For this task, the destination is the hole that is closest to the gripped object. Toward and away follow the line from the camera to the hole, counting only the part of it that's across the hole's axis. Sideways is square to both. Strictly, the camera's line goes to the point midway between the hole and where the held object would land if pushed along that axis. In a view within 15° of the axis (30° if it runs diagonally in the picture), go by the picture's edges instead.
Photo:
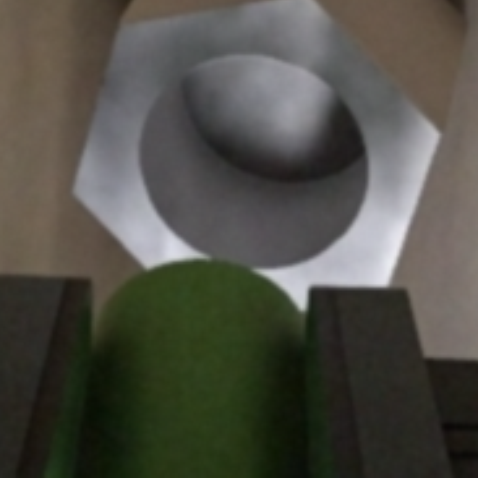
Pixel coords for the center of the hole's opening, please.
(253, 163)

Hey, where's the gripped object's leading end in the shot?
(201, 348)

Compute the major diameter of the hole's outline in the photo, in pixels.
234 px

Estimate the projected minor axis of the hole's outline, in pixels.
209 px

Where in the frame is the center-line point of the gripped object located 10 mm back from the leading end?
(196, 438)

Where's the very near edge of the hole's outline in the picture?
(292, 63)

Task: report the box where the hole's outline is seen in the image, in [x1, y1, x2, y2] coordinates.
[138, 54, 369, 269]

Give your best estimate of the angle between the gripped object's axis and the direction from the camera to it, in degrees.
37 degrees

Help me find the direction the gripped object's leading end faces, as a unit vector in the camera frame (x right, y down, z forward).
[-0.01, -0.41, 0.91]

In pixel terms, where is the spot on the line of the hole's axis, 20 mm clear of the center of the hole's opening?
(205, 278)

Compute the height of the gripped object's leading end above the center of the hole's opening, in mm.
20.9 mm

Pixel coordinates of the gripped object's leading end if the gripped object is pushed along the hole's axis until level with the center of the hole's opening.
(250, 221)

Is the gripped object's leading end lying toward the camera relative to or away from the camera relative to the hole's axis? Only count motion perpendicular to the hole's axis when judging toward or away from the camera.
away

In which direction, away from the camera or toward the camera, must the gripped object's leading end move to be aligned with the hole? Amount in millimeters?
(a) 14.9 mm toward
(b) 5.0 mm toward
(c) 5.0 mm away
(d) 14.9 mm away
b

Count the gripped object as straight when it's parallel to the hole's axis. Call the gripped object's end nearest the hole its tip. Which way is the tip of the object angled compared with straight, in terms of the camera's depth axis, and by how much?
Toward the camera, 4°

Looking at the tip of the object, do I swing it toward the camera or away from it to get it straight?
Away
